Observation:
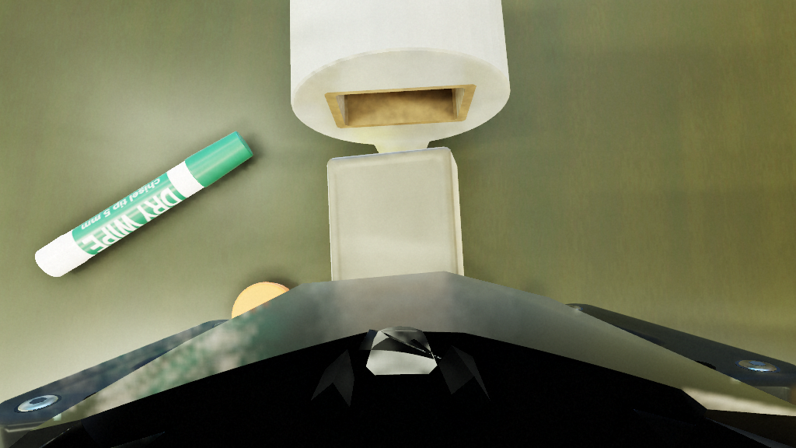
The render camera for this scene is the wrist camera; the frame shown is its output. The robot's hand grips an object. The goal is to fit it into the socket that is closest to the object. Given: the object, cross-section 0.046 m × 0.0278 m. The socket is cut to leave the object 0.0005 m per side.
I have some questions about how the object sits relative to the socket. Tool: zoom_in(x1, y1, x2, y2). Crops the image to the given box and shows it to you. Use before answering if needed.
zoom_in(260, 30, 530, 300)
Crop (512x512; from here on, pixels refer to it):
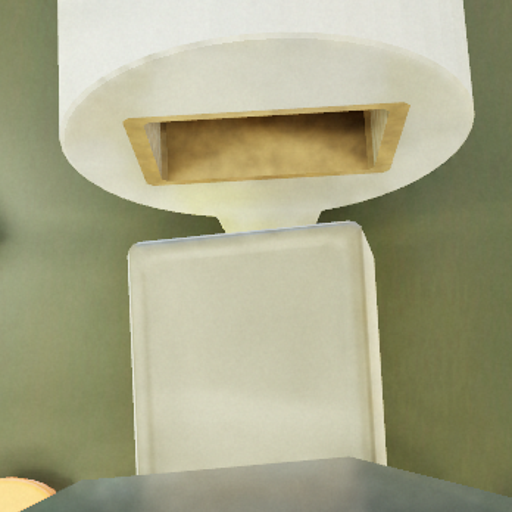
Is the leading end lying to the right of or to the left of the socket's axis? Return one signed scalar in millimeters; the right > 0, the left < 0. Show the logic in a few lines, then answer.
Leading end at (255, 245), socket at (267, 148)
Gap along the axis ≈ 19.8 mm
Pushed straight in, it lands at (250, 154)
Its miss has a component of 16.7 px to the left
Scale that way ≈ 4.82 px/mm
Offset = 16.7 / 4.82 = 3.5 mm
Answer: -3.5
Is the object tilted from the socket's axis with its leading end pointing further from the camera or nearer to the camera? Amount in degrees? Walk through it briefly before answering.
If it were straight, the object would be seen about 72° from end-on
It's seen about 78° from end-on
Its rear end leans 78 - 72 = 6° further from the camera, so its leading end points nearer to the camera
Answer: Nearer, 6°
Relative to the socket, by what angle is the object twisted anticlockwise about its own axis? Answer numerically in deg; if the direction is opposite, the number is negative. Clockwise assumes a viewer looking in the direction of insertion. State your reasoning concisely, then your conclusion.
Across its leading end, its midline runs from (150, 255) to (366, 234)
Matched to the socket, that would run from (145, 251) to (366, 239)
So it's rolled about 11° anticlockwise
Answer: 11
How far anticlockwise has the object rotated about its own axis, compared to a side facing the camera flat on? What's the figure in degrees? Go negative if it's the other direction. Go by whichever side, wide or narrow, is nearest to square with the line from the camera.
12
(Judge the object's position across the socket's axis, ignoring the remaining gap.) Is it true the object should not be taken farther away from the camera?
Yes
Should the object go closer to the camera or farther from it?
Closer
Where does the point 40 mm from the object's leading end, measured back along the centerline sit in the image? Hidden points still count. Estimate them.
(265, 441)
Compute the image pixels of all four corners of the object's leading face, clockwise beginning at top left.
(126, 241), (360, 218), (372, 248), (170, 267)
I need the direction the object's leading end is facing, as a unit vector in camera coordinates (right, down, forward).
[-0.05, -1.00, 0.07]
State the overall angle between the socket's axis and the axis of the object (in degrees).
6°
